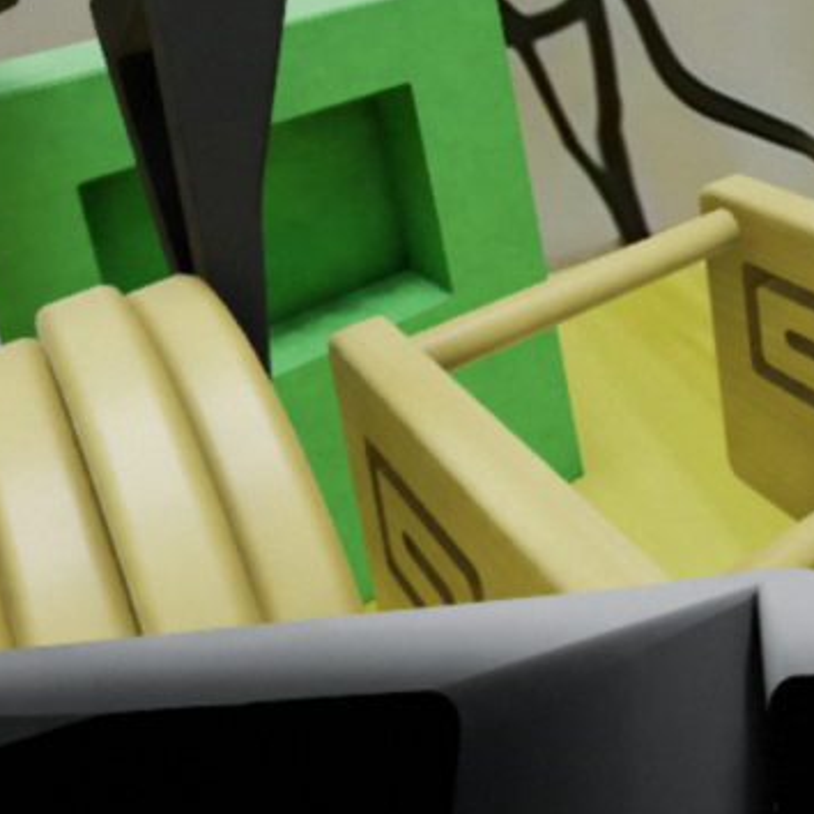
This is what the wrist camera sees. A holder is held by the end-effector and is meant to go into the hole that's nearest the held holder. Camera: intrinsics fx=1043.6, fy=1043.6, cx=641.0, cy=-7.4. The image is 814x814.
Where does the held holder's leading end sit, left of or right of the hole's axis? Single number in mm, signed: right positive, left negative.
17.3

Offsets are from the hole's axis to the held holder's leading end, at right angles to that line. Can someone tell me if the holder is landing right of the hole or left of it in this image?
It's landing right of it.

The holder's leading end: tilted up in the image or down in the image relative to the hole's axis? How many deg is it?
Up, 1°

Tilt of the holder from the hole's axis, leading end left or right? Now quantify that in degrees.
Right, 1°

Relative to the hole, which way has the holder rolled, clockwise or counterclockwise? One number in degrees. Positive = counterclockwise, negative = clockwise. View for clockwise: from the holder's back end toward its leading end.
-2

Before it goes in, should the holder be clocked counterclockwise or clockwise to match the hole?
counterclockwise
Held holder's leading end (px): (573, 400)
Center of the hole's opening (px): (285, 246)
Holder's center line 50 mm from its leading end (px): (768, 553)
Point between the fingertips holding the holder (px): (790, 666)
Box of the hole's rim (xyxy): [75, 81, 454, 434]
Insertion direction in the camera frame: [-0.58, -0.07, 0.81]
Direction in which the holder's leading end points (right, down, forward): [-0.58, -0.09, 0.81]
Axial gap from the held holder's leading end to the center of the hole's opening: 104.8 mm
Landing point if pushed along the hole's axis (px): (354, 241)
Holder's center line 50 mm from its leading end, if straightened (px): (771, 544)
